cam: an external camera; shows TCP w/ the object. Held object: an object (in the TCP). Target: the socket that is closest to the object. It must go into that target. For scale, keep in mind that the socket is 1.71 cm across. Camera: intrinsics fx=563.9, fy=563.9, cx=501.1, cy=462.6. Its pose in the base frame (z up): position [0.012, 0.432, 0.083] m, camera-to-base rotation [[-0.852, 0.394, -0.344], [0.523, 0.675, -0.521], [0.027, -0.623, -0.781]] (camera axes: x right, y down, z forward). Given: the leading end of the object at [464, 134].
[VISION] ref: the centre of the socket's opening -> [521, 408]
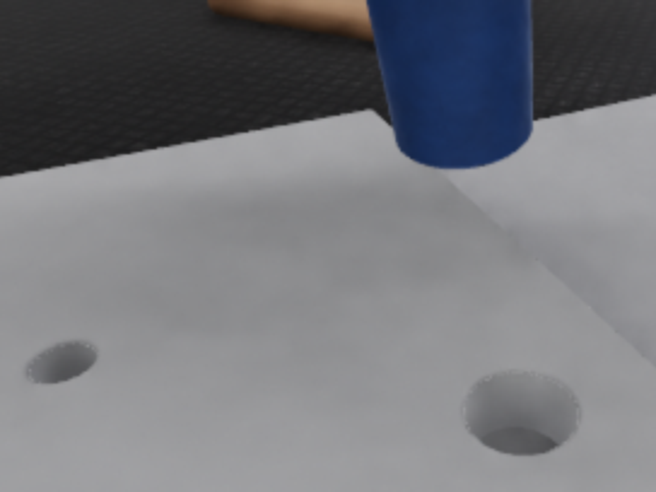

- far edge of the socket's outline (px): [520, 368]
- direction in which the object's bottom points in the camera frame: [0.06, 0.56, 0.83]
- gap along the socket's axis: 35 mm
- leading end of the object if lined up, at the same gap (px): [539, 171]
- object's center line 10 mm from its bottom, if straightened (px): [461, 24]
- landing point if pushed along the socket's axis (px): [469, 369]

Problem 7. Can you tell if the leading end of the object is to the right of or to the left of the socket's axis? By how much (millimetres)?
8 mm left

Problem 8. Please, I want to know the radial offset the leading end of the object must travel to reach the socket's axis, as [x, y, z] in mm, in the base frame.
[-2.5, 11.5, 0.0]

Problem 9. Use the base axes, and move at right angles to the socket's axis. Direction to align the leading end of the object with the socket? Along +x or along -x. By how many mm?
2 mm -x

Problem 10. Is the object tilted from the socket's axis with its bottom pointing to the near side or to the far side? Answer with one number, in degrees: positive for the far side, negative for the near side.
5

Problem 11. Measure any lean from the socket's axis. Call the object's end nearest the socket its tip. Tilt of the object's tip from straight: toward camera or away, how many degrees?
Away, 5°

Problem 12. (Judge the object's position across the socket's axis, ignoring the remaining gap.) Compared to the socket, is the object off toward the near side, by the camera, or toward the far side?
Toward the far side, 8 mm.

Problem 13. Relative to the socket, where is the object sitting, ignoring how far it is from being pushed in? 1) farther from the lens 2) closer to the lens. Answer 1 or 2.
1

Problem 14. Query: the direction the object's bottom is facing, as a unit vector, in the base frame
[-0.12, -0.02, -0.99]

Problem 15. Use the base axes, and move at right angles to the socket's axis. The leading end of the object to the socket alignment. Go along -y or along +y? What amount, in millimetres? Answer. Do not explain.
11 mm +y

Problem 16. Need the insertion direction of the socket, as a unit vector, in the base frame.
[0.00, 0.00, -1.00]
